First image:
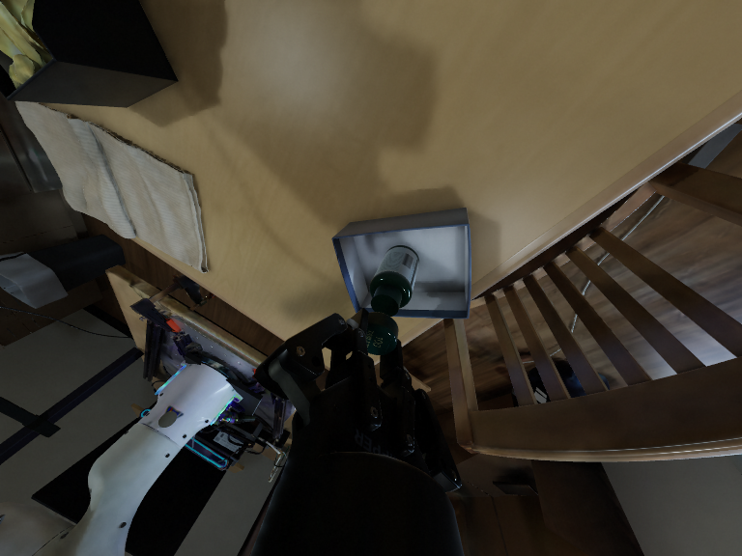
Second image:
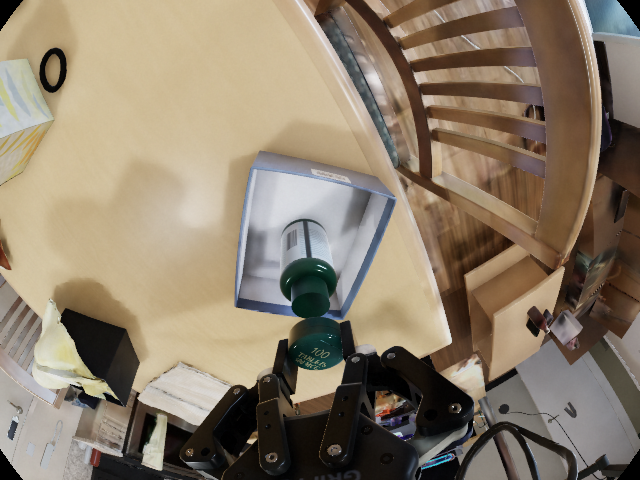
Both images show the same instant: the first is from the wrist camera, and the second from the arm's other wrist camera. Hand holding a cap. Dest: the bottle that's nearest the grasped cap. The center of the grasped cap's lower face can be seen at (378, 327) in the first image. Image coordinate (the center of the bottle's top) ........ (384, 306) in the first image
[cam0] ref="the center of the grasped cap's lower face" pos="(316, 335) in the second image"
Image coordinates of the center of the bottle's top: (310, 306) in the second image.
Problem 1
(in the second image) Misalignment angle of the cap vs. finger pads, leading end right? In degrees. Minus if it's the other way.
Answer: 0
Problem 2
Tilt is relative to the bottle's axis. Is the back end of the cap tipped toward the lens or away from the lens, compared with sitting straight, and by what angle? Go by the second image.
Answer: Toward the lens, 5°
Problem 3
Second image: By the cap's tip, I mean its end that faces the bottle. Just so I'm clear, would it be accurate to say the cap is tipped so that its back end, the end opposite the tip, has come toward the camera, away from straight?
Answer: Yes
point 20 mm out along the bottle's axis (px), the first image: (379, 319)
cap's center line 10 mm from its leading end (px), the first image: (376, 334)
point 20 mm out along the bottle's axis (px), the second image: (312, 325)
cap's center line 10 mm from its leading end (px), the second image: (317, 346)
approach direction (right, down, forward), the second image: [-0.10, -0.54, 0.84]
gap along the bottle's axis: 30.3 mm
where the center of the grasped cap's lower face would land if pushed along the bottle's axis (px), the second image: (312, 305)
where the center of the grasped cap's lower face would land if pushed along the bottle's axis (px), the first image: (385, 307)
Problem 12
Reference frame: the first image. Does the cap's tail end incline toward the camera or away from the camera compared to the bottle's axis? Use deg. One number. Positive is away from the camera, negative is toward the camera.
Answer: -4
